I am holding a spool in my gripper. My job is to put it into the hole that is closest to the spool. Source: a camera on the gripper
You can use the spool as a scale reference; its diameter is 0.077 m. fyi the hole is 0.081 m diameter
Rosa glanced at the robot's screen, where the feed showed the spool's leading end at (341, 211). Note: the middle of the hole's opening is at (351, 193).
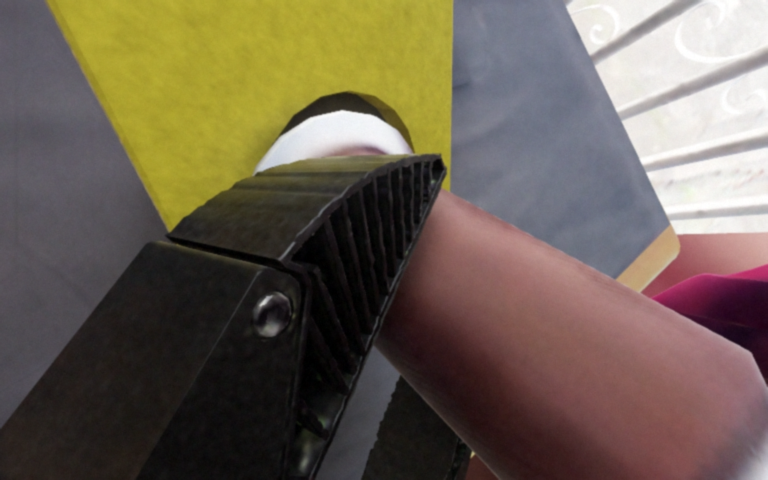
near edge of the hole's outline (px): (268, 151)
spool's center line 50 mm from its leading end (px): (423, 274)
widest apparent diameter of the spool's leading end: 192 px
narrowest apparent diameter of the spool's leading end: 155 px
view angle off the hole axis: 39.6°
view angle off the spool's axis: 38.7°
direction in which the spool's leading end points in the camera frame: [-0.59, -0.45, 0.67]
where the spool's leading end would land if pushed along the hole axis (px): (331, 206)
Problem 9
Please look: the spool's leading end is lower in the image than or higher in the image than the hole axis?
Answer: lower
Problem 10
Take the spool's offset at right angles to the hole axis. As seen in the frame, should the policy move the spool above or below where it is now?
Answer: Above
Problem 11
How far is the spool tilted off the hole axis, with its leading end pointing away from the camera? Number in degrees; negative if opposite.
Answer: 1.3
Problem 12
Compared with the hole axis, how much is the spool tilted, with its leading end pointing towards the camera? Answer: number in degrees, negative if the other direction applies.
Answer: -1.3
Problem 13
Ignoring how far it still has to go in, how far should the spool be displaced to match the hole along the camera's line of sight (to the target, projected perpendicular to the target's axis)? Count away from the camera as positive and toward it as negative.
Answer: +6.9 mm
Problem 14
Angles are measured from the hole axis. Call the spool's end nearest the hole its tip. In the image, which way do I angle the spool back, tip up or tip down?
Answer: Tip down
